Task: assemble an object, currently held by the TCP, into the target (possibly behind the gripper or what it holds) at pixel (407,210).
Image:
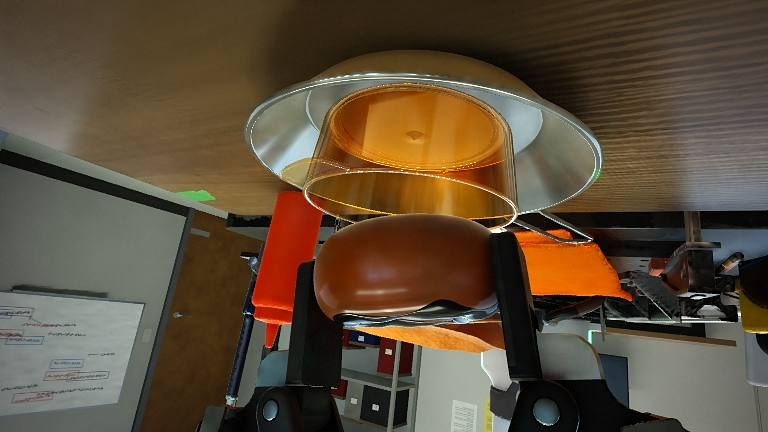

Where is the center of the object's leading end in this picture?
(411, 233)

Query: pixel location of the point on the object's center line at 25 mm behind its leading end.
(413, 312)

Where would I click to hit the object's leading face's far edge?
(409, 251)

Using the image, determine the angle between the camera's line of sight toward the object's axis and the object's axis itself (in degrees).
73.5°

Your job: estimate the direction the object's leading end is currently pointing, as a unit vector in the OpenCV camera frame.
[-0.01, -0.94, 0.33]

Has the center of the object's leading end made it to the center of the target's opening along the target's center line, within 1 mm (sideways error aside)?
no

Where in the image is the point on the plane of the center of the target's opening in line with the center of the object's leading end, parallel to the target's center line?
(416, 188)

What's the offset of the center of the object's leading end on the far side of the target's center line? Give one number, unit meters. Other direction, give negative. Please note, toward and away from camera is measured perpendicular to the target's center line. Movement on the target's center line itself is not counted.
-0.0279

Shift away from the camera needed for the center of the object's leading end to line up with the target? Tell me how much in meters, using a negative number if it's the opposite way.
0.0279

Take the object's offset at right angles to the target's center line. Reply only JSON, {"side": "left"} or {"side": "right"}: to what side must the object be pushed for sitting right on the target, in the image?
{"side": "left"}

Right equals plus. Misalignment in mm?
2.2 mm

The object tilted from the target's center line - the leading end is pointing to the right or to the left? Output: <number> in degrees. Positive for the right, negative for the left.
-7.6

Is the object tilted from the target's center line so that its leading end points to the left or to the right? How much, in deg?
left, 7.6°
